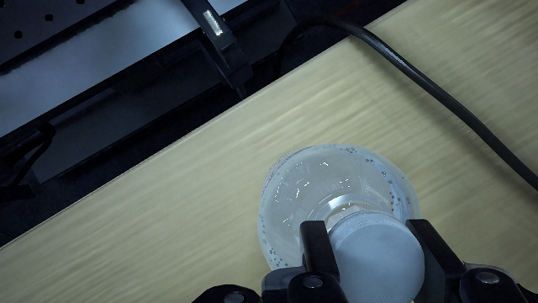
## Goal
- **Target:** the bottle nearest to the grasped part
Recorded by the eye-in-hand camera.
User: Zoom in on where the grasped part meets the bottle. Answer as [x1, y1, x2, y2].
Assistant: [310, 153, 460, 303]
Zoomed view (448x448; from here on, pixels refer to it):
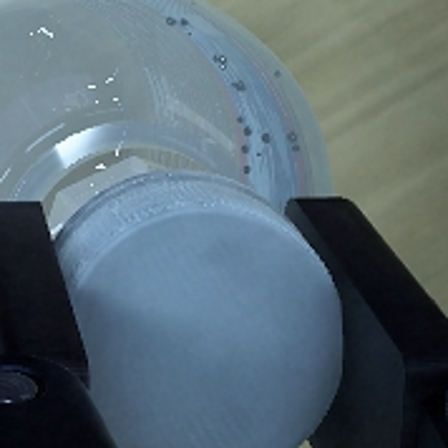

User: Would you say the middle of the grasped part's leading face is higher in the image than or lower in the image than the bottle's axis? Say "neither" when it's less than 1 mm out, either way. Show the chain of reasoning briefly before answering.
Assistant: Leading end at (175, 311), bottle at (153, 279)
Gap along the axis ≈ 3.7 mm
Pushed straight on, it lands at (168, 303)
Its miss has a component of 24.7 px down in the image
Scale that way ≈ 9.8 px/mm
Offset = 24.7 / 9.8 = 2.5 mm
Answer: Lower

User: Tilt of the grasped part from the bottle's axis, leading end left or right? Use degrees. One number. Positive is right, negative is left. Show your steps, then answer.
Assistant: Leading end at (175, 311)
10 mm back along its center line: (197, 340)
If it were straight, that would be at (197, 332)
The difference has a component of 0.3 px right
At about 10.68 px/mm, that's 0.3 / 10.68 = 0.0 mm
Its tail end leans asin(0.0 / 10) = 0° that way
Answer: 0

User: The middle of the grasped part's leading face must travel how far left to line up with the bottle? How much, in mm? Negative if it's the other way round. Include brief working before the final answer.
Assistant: Leading end at (175, 311), bottle at (153, 279)
Gap along the axis ≈ 3.7 mm
Pushed straight on, it lands at (168, 303)
Its miss has a component of 15.0 px right
Scale that way ≈ 9.78 px/mm
Offset = 15.0 / 9.78 = 1.5 mm
Answer: 1.5

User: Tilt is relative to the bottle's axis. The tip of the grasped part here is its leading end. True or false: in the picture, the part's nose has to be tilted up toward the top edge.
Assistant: False

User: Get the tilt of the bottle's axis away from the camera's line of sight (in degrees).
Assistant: 14 degrees

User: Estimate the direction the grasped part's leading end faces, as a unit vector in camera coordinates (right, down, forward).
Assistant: [-0.01, -0.07, 1.00]
